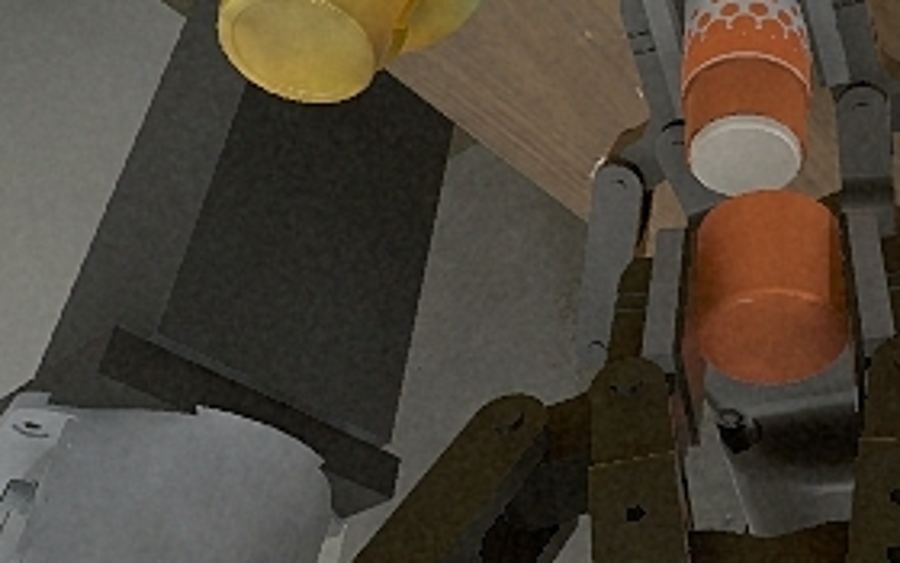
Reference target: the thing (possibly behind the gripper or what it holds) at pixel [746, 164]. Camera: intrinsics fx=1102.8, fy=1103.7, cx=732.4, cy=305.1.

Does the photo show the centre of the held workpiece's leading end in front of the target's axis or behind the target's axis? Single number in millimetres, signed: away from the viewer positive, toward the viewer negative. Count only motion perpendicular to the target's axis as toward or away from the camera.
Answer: -2.2

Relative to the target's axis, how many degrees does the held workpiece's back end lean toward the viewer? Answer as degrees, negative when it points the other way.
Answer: 4

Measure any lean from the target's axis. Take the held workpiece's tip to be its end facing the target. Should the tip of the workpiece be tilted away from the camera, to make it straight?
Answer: No

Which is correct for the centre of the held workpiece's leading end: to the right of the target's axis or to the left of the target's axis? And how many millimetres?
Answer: 4.2 mm right

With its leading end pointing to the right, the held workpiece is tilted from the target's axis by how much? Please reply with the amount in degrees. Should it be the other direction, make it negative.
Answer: 0

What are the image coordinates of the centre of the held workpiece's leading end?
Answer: [769, 240]

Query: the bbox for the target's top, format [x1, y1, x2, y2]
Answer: [690, 124, 801, 200]

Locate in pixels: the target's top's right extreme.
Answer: [802, 163]

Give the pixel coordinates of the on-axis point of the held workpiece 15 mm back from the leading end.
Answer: [771, 301]

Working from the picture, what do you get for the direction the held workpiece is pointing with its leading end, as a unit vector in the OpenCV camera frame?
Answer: [0.00, -0.78, 0.63]

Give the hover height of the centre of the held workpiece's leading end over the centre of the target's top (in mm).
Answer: 21.4

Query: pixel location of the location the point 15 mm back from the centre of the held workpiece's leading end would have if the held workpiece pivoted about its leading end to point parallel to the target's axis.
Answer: [770, 304]
